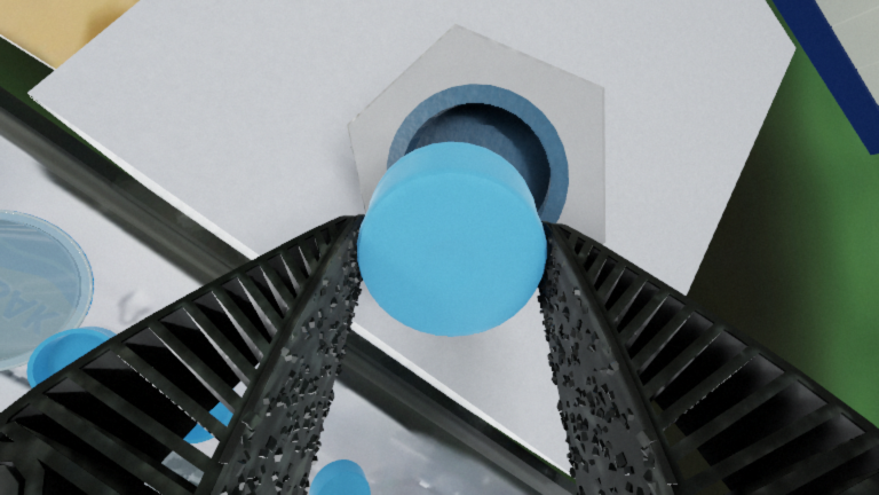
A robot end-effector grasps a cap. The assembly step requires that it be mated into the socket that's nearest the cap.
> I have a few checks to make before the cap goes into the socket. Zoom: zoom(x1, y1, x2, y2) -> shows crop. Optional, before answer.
zoom(320, 30, 610, 320)
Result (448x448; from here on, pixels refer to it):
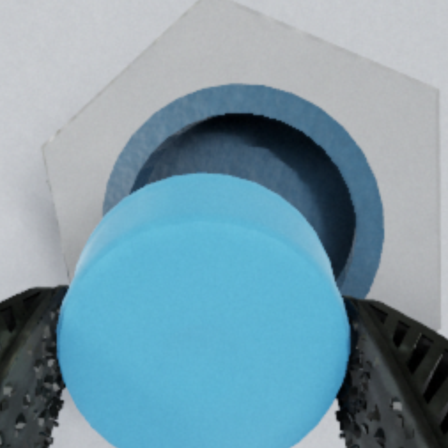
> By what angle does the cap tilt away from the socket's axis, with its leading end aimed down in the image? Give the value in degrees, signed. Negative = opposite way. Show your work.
Leading end at (203, 302)
10 mm back along its center line: (202, 336)
If it were straight, that would be at (185, 328)
The difference has a component of 8.0 px down in the image
At about 8.0 px/mm, that's 8.0 / 8.0 = 1.0 mm
Its back end leans asin(1.0 / 10) = 6° that way, so its leading end points up in the image
Answer: -6
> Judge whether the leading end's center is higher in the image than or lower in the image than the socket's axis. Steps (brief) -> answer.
Leading end at (203, 302), socket at (235, 236)
Gap along the axis ≈ 26.4 mm
Pushed straight in, it lands at (235, 254)
Its miss has a component of 18.0 px down in the image
Scale that way ≈ 5.87 px/mm
Offset = 18.0 / 5.87 = 3.1 mm
Answer: Lower
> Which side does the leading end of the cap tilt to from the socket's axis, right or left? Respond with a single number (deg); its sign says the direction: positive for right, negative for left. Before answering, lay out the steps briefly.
Leading end at (203, 302)
10 mm back along its center line: (202, 336)
If it were straight, that would be at (185, 328)
The difference has a component of 16.7 px right
At about 8.39 px/mm, that's 16.7 / 8.39 = 2.0 mm
Its back end leans asin(2.0 / 10) = 12° that way, so its leading end points left
Answer: -12
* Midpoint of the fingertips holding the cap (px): (202, 309)
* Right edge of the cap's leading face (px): (332, 301)
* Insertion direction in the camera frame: [0.23, -0.35, 0.91]
